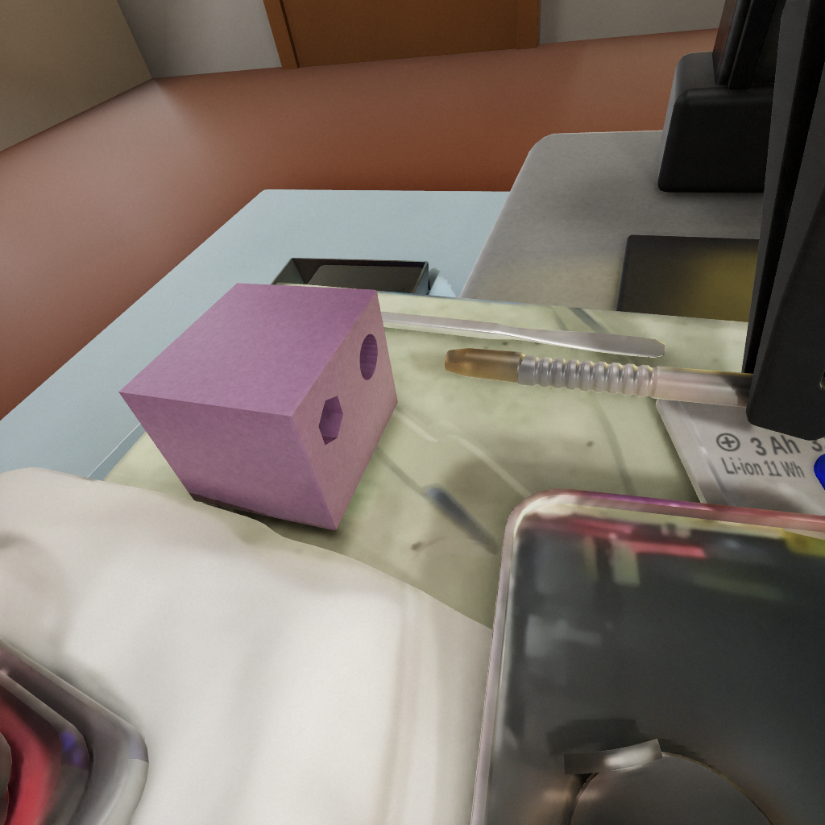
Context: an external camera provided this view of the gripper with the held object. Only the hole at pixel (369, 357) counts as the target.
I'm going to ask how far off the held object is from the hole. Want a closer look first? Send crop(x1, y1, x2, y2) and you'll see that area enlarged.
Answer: crop(280, 210, 590, 520)
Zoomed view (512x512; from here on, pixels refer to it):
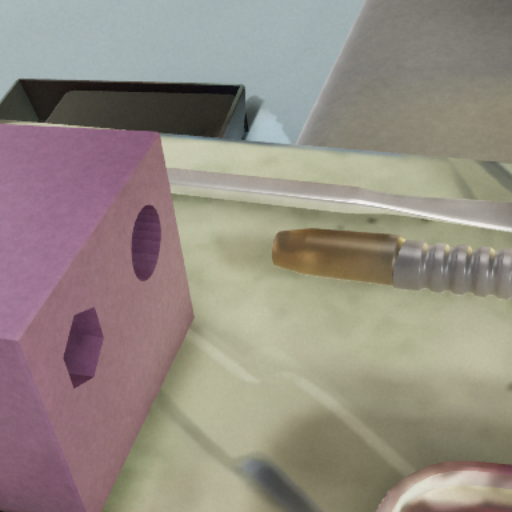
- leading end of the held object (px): (275, 248)
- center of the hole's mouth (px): (146, 243)
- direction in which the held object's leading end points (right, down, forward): [-0.94, -0.12, 0.31]
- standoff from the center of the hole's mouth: 18 mm
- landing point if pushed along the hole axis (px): (171, 239)
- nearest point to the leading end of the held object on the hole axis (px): (258, 253)
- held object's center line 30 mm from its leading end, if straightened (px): (465, 266)
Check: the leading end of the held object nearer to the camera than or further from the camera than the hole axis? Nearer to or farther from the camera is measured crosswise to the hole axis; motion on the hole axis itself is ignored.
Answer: further
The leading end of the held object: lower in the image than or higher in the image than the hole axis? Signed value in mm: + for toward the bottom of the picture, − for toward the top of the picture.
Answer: -1
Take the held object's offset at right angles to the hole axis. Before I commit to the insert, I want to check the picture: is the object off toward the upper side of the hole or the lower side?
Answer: It's off toward the upper side in the picture.
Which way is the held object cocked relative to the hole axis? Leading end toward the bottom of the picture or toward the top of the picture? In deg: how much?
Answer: 0.0 degrees
